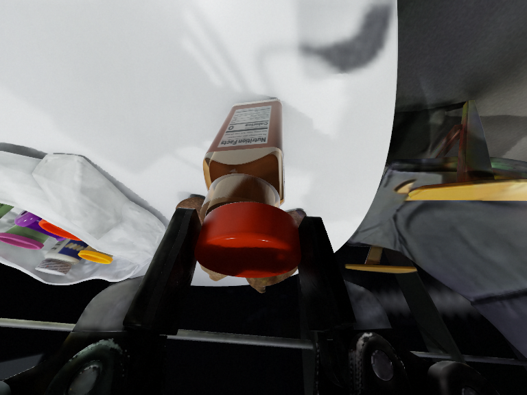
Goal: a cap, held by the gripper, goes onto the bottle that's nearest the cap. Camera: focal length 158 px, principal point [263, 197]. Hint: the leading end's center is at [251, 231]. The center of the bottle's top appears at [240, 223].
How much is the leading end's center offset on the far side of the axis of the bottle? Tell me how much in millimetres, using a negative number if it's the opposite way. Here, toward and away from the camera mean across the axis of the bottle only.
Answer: 1

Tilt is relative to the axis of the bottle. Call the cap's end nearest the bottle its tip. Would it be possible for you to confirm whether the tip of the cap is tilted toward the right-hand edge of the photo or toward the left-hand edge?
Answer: It is tilted toward the left-hand edge.

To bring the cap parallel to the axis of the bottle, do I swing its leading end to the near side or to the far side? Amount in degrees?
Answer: Near side, 1°
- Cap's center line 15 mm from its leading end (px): [249, 263]
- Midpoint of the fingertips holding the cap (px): [251, 220]
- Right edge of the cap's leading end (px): [295, 235]
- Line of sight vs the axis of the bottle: 59°
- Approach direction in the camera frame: [0.07, -0.75, 0.66]
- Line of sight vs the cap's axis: 60°
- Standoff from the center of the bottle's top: 3 mm
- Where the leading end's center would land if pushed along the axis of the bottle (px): [251, 226]
